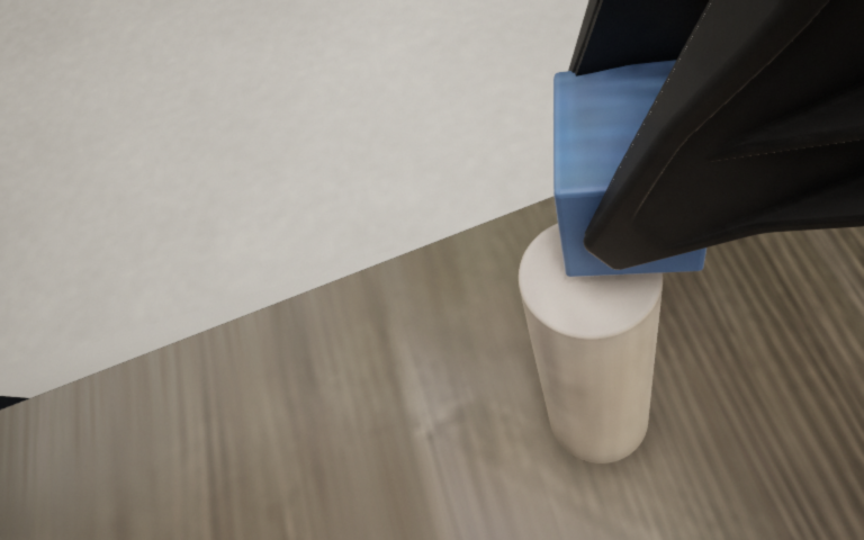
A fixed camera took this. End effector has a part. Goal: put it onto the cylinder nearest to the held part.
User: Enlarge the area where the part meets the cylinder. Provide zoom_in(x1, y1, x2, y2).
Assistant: zoom_in(400, 100, 780, 480)
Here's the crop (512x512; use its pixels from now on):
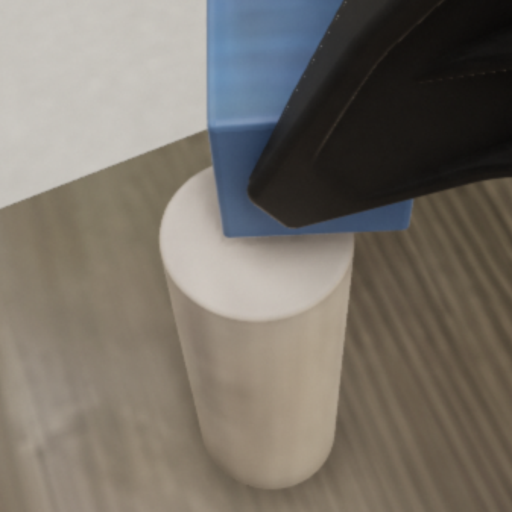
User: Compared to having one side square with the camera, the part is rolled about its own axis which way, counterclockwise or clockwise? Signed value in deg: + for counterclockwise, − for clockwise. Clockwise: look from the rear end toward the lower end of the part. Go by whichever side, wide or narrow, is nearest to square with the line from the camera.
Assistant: 3
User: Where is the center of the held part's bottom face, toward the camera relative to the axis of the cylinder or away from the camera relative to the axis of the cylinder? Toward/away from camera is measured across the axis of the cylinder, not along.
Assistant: Away
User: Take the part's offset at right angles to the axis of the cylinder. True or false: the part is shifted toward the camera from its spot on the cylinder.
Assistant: False
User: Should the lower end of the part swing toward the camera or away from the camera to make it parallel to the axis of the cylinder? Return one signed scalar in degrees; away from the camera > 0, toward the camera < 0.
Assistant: 0
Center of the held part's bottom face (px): [309, 154]
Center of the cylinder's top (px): [254, 233]
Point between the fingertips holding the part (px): [248, 124]
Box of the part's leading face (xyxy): [220, 73, 410, 240]
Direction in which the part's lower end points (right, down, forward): [0.22, 0.50, 0.83]
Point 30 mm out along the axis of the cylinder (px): [246, 119]
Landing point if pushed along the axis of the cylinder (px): [308, 163]
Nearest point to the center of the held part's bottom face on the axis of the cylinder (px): [253, 224]
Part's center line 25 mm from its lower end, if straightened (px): [311, 51]
